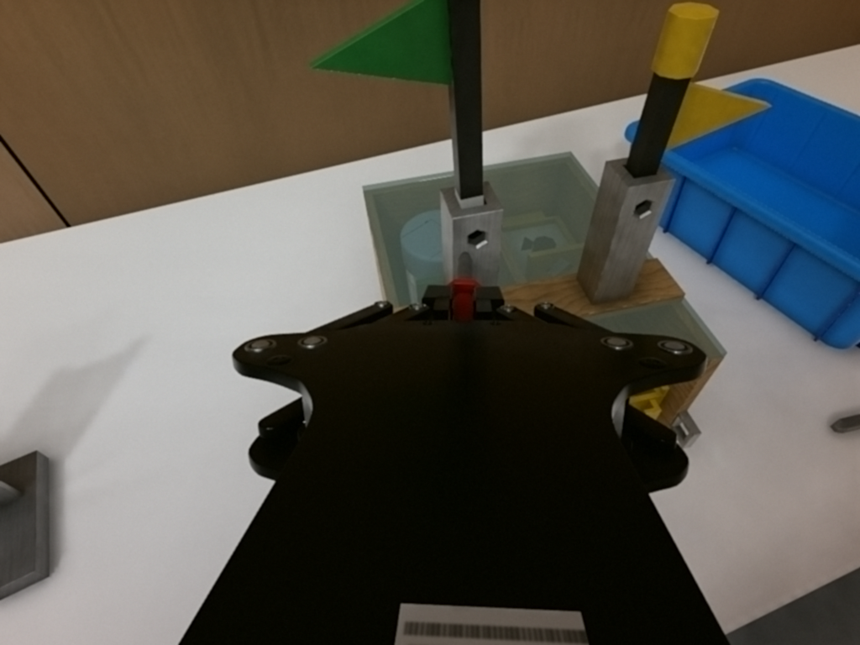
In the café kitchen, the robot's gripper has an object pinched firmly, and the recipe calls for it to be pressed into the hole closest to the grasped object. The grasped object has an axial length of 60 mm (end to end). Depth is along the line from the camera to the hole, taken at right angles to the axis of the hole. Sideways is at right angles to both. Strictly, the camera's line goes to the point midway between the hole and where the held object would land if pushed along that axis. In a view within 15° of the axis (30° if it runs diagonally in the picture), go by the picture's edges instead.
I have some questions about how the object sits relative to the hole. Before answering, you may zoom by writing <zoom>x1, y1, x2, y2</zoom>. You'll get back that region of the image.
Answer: <zoom>420, 210, 520, 310</zoom>
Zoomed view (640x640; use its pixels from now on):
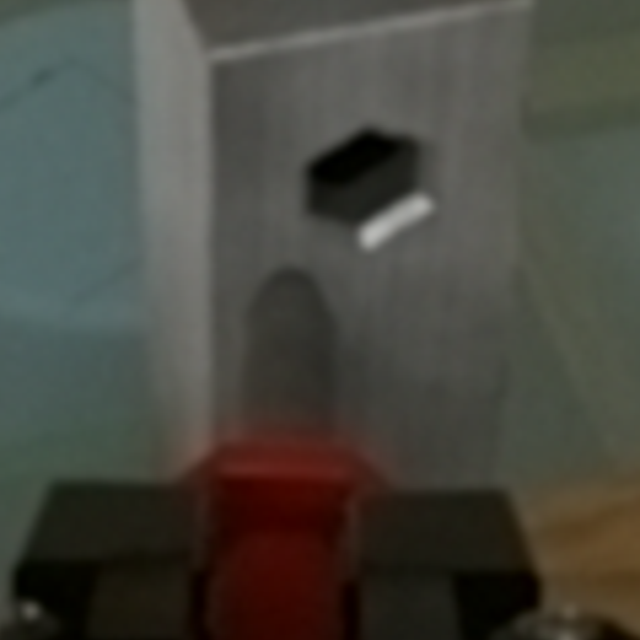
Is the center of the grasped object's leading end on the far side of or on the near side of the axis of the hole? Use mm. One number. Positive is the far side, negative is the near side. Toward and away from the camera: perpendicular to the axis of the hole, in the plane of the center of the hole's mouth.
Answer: 1.6
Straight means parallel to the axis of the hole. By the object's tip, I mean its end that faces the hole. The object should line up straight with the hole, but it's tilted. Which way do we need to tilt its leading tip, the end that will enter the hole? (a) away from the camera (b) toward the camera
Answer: b
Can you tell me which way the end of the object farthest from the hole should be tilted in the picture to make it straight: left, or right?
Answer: Right
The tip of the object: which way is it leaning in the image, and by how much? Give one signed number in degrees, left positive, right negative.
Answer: -12°
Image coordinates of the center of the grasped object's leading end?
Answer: (289, 286)
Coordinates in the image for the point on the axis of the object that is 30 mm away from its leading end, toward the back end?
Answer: (280, 592)
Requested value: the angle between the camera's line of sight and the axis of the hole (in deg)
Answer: 43 degrees
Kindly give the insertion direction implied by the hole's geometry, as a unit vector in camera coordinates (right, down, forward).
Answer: [-0.21, -0.74, 0.64]
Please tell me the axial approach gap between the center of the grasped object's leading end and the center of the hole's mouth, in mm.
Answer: 3.8 mm
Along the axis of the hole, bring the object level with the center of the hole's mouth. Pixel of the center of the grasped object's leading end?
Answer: (274, 247)
